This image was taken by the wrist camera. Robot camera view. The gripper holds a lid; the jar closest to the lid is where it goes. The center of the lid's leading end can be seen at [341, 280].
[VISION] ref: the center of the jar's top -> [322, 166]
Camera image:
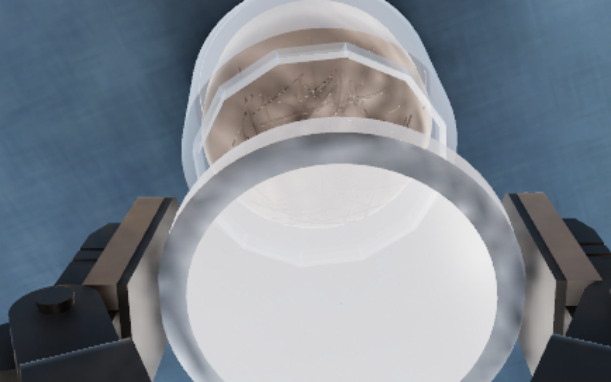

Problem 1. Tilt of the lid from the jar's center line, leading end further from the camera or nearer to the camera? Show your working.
Leading end at [341, 280]
10 mm back along its center line: [341, 314]
If it were straight, that would be at [346, 321]
The difference has a component of 6.5 px nearer to the camera
At about 4.56 px/mm, that's 6.5 / 4.56 = 1.4 mm
Its tail end leans asin(1.4 / 10) = 8° that way, so its leading end points further from the camera
So: further
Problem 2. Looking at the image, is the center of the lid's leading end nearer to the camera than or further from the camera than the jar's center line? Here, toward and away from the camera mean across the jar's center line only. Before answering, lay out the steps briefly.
Leading end at [341, 280], jar at [322, 166]
Gap along the axis ≈ 37.0 mm
Pushed straight on, it lands at [325, 163]
Its miss has a component of 2.5 px nearer to the camera
Scale that way ≈ 3.91 px/mm
Offset = 2.5 / 3.91 = 0.6 mm
So: nearer
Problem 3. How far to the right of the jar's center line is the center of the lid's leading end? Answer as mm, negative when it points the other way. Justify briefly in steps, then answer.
Leading end at [341, 280], jar at [322, 166]
Gap along the axis ≈ 37.0 mm
Pushed straight on, it lands at [325, 163]
Its miss has a component of 3.0 px to the right
Scale that way ≈ 4.68 px/mm
Offset = 3.0 / 4.68 = 0.6 mm
So: +0.6
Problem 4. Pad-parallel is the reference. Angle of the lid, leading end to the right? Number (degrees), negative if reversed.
0
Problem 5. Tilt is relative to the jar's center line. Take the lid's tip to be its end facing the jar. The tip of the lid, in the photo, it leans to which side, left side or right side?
right
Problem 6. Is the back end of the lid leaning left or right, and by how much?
Left, 4°
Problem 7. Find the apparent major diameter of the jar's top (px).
256
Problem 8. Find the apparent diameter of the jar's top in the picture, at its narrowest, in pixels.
212
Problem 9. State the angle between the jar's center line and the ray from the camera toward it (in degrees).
34
